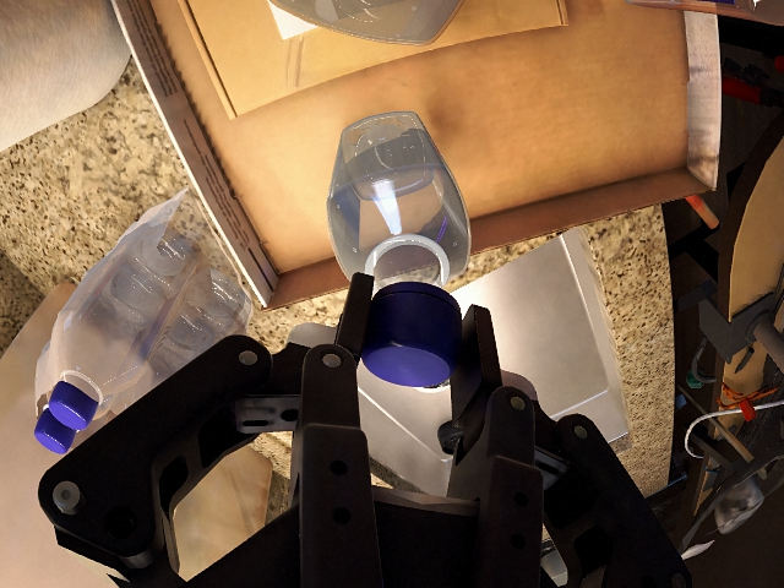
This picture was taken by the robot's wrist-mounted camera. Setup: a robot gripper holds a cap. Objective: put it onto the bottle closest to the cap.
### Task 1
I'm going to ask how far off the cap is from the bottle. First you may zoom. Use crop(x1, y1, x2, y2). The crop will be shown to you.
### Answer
crop(310, 250, 500, 440)
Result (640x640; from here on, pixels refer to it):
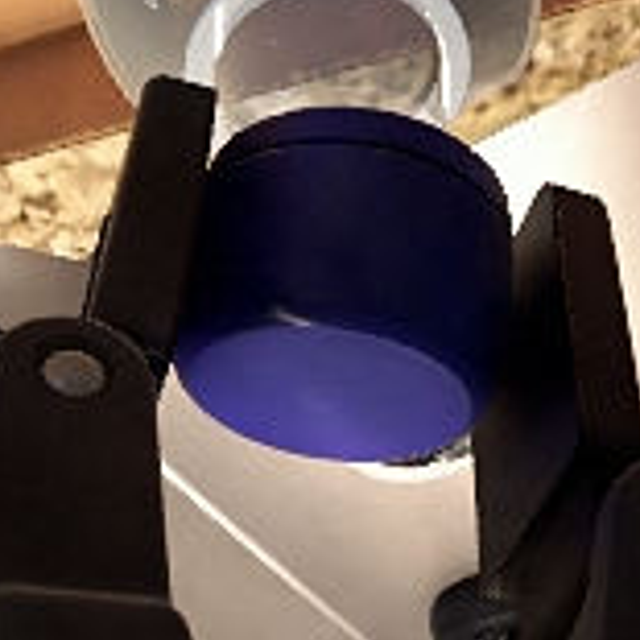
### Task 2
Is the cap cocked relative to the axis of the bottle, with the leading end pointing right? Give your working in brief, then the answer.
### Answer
Leading end at (357, 200)
20 mm back along its center line: (332, 379)
If it were straight, that would be at (381, 346)
The difference has a component of 55.0 px left
At about 11.34 px/mm, that's 55.0 / 11.34 = 4.9 mm
Its tail end leans asin(4.9 / 20) = 14° that way, so its leading end points right
So: yes
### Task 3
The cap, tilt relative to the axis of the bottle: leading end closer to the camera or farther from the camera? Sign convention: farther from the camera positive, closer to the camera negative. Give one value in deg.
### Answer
-13
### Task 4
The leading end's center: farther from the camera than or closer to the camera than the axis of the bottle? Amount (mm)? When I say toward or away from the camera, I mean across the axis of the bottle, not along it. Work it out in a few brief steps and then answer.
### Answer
Leading end at (357, 200), bottle at (344, 176)
Gap along the axis ≈ 7.9 mm
Pushed straight on, it lands at (349, 152)
Its miss has a component of 22.9 px closer to the camera
Scale that way ≈ 7.62 px/mm
Offset = 22.9 / 7.62 = 3.0 mm
So: closer, 3.0 mm
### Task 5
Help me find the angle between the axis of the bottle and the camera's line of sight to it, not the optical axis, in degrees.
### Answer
39°
